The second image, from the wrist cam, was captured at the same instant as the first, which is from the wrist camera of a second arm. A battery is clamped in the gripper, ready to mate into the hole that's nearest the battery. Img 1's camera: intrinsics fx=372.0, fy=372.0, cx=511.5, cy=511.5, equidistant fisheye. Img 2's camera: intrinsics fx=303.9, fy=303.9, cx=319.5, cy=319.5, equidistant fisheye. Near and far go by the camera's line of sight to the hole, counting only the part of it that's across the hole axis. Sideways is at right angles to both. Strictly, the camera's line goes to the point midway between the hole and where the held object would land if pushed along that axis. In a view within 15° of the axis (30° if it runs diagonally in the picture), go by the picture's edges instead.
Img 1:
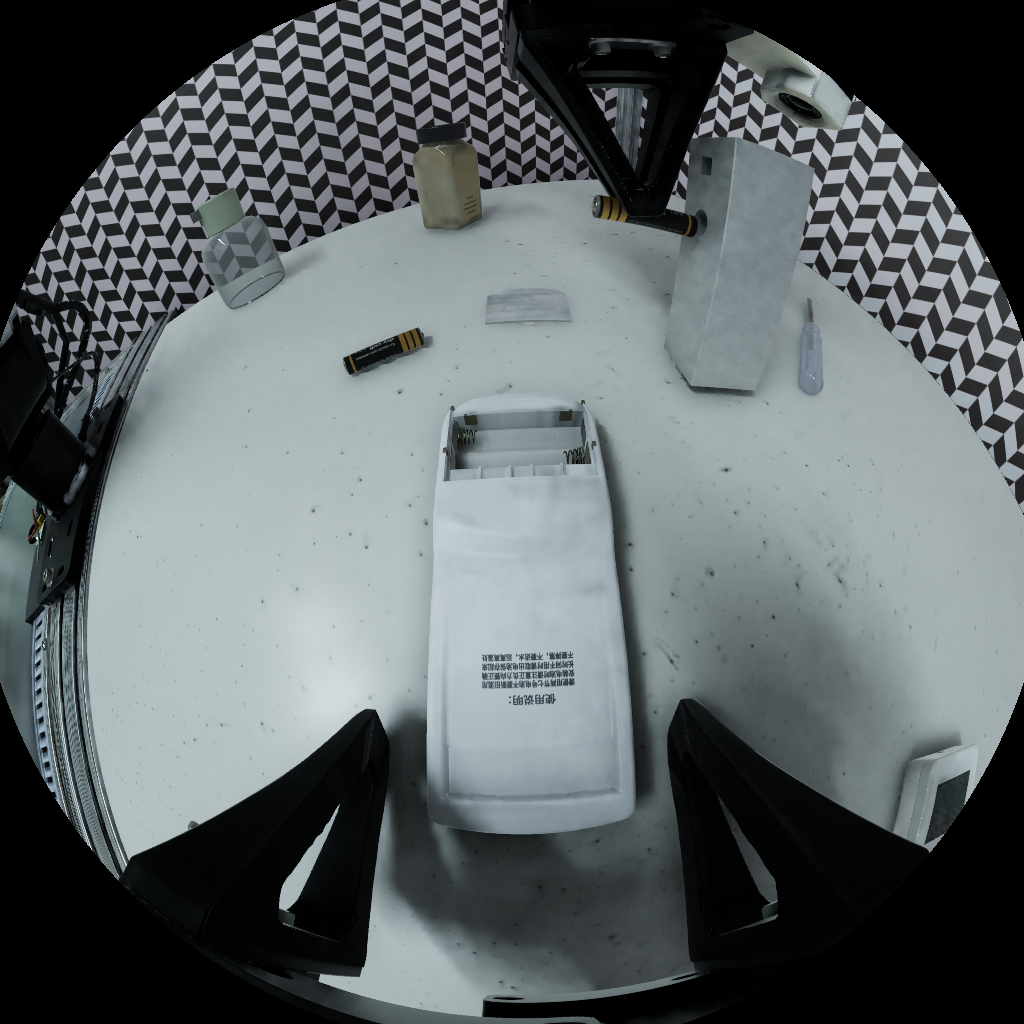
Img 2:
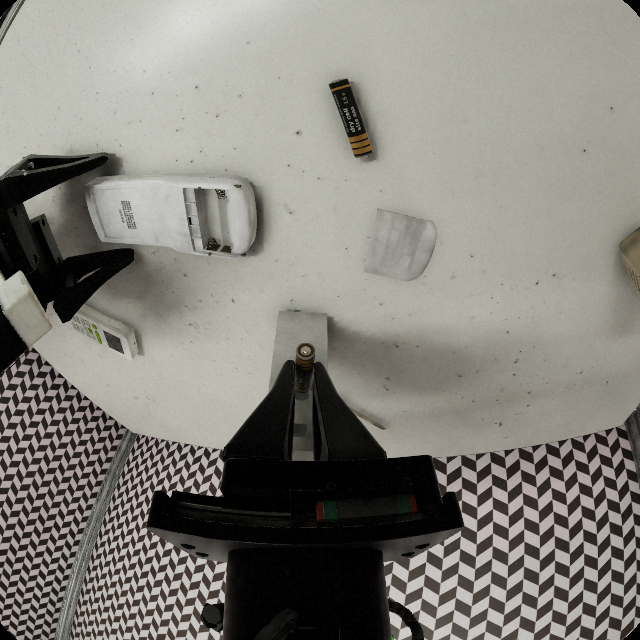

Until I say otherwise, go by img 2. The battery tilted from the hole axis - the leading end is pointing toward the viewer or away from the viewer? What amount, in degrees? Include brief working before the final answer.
If it were straight, the battery would be seen about 31° from end-on
It's seen about 26° from end-on
Its tail end leans 31 - 26 = 5° toward the viewer, so its leading end points away from the viewer
So: 5° away
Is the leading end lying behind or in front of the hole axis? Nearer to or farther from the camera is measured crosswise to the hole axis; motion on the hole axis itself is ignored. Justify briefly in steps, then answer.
Img 2: leading end at [302, 386], hole at [301, 392]
Img 1: leading end at [694, 227], hole at [700, 222]
Let g be the gap along the axis, d the offset away from img 2's camera, and s the offset to the right in img 2
s ≈ 0.9 mm
In img 2 it looks 3.3 mm out along the axis: 0.5 g + 0.87 d = 3.3
In img 1 it looks 2.3 mm out along the axis: 0.89 g + 0.04 d + 0.45 s = 2.3
Solving: g = 2.0 mm, d = 2.6 mm
So: behind
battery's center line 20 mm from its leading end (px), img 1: [650, 216]
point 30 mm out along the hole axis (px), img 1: [631, 212]
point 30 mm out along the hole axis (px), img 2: [302, 364]
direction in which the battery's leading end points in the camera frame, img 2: [-0.09, 0.62, 0.78]
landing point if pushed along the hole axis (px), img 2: [302, 388]
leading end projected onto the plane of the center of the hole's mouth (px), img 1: [698, 228]
